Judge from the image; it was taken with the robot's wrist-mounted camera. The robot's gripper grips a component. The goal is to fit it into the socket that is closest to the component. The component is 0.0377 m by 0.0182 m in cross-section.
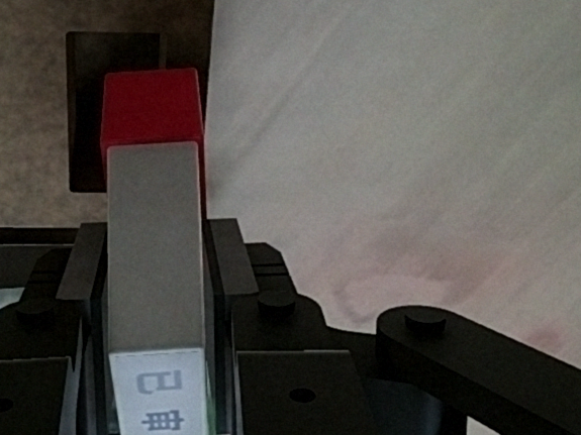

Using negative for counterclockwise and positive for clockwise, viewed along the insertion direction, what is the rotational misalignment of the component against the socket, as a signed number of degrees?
-6°

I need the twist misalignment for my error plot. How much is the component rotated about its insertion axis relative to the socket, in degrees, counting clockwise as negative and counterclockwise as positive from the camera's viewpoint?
6°

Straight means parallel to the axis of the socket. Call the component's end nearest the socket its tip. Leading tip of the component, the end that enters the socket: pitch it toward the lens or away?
Away

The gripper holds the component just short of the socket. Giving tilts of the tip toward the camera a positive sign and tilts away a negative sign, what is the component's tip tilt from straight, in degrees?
+5°

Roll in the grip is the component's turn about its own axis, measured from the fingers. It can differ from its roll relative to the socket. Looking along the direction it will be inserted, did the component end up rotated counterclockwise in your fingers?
Yes

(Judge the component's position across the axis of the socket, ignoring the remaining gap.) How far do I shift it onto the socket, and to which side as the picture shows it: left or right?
8.5 mm to the left

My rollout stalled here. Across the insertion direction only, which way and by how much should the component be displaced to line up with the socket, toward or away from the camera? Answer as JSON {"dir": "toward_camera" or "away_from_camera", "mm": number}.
{"dir": "toward_camera", "mm": 3.9}

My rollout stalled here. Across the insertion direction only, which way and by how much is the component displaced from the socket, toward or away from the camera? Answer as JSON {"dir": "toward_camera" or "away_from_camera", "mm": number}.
{"dir": "away_from_camera", "mm": 3.9}
